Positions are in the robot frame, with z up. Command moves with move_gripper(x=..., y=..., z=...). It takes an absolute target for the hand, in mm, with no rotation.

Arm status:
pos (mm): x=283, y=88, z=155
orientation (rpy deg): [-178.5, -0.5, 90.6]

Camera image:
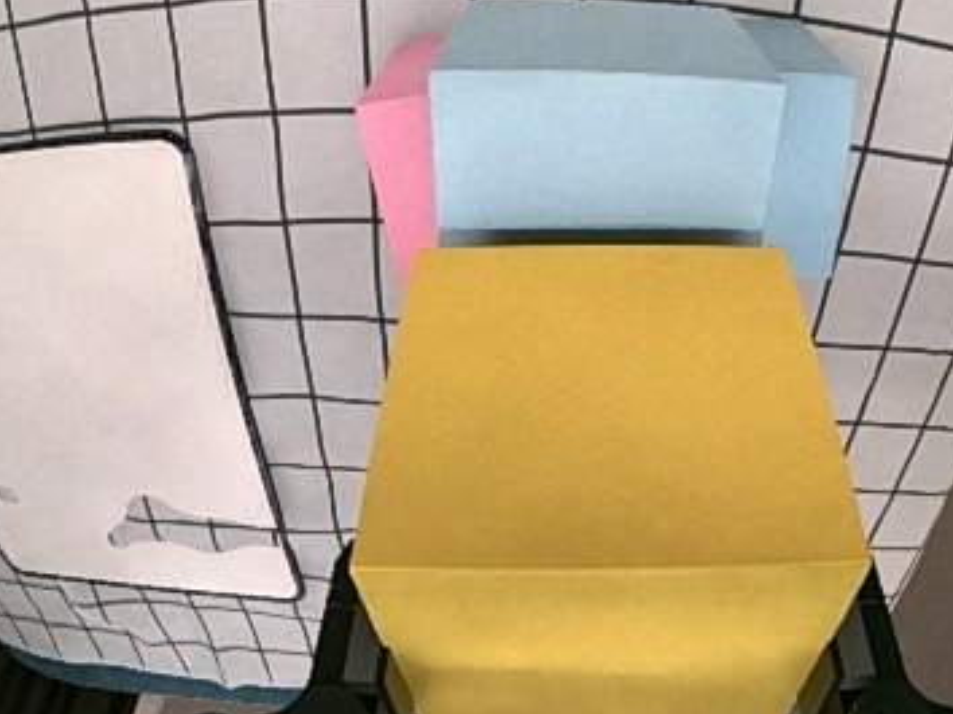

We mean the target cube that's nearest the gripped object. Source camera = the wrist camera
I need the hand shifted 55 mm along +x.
move_gripper(x=338, y=88, z=155)
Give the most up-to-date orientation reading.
[-178.5, -0.5, 90.6]
